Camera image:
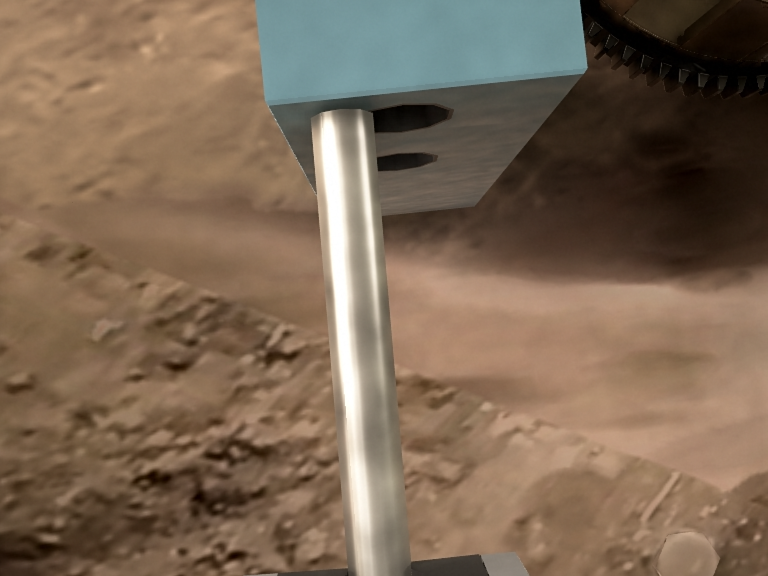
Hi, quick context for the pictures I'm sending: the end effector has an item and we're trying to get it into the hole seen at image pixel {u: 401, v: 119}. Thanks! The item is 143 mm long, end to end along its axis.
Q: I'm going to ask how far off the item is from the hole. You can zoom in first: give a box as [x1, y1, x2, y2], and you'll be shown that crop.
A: [70, 10, 510, 450]
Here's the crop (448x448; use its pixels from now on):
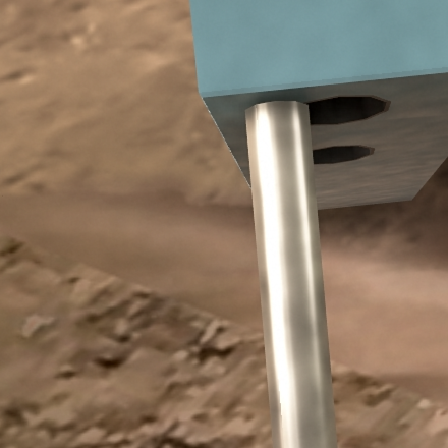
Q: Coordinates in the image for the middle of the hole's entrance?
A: [337, 111]
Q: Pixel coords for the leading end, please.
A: [277, 110]
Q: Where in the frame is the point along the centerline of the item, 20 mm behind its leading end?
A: [289, 255]
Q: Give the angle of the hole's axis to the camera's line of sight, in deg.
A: 75
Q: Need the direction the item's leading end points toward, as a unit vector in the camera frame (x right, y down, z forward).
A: [-0.08, -1.00, 0.04]
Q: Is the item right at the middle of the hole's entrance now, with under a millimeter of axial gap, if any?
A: Yes
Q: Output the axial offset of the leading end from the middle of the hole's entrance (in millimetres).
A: 1
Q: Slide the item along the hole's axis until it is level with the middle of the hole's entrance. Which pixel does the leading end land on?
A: [276, 105]
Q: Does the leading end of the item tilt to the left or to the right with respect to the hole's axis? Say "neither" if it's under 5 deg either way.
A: neither
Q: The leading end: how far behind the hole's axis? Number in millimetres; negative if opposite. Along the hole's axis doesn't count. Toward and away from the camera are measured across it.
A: -6
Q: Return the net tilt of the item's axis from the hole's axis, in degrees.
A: 1
